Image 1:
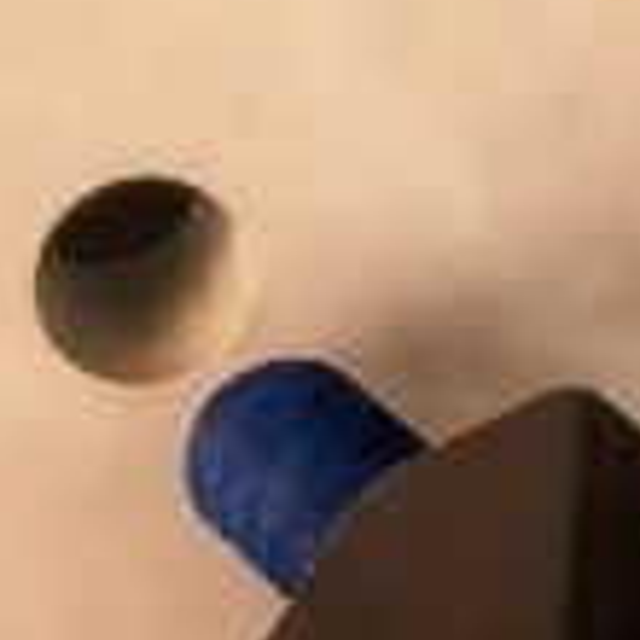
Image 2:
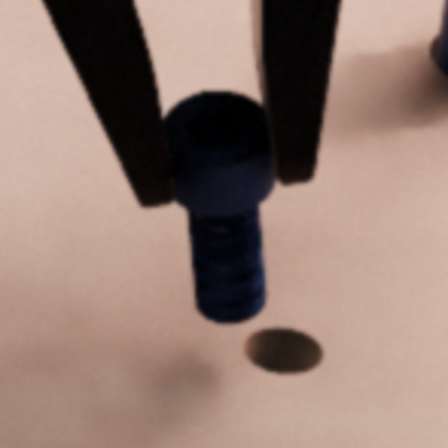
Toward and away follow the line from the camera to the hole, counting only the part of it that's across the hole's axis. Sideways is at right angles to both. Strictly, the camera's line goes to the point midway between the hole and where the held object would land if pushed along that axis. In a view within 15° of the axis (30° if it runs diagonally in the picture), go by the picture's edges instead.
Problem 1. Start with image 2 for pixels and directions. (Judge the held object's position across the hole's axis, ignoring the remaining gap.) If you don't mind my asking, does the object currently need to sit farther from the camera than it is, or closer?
farther

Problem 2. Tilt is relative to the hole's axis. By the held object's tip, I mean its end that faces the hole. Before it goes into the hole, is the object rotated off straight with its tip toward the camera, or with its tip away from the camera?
It's rotated with its tip away from the camera.

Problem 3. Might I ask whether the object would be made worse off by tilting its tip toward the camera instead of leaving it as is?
No

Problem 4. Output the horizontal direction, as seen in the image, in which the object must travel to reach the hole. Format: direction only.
right

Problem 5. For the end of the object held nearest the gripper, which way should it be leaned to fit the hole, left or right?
right

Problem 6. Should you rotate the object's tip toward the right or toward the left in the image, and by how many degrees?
Toward the left, 8°

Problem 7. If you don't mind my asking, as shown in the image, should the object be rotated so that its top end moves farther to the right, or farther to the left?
Its top end should move 8° farther to the right.
